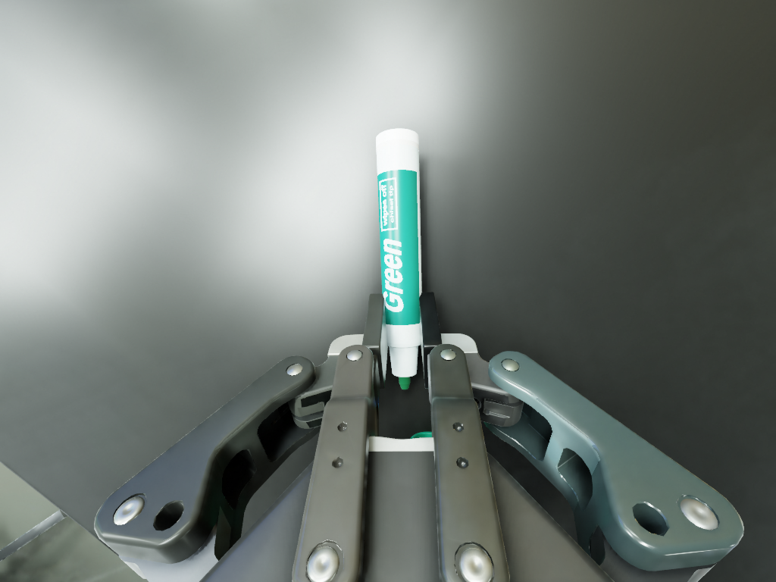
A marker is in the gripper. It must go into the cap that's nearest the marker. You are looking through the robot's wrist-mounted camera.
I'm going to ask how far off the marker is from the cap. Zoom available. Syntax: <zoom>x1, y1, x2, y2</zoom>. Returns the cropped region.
<zoom>300, 240, 510, 450</zoom>
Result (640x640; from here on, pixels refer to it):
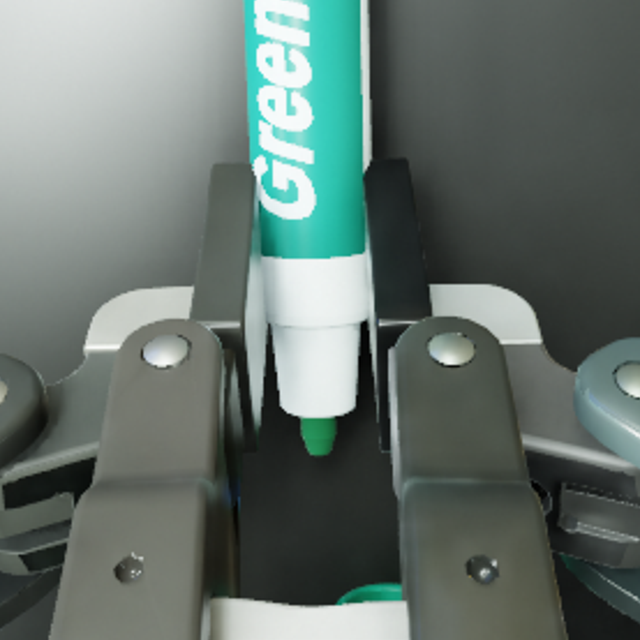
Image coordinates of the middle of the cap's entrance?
x=387, y=607
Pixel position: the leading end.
x=319, y=453
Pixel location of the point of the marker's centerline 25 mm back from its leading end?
x=314, y=287
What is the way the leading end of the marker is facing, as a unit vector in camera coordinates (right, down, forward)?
[0.03, 1.00, 0.06]
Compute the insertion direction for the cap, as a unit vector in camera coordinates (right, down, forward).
[0.05, 1.00, 0.04]
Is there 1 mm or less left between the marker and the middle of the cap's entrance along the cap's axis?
no
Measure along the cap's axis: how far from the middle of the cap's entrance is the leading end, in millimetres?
24.9 mm
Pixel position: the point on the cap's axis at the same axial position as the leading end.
x=380, y=445
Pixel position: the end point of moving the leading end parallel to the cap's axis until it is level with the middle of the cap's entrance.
x=327, y=616
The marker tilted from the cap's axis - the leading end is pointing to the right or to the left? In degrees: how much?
0.9° left
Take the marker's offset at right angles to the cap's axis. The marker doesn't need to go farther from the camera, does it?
Yes, it does.
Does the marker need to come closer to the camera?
No.
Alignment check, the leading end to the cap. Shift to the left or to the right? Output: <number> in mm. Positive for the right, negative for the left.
9.1
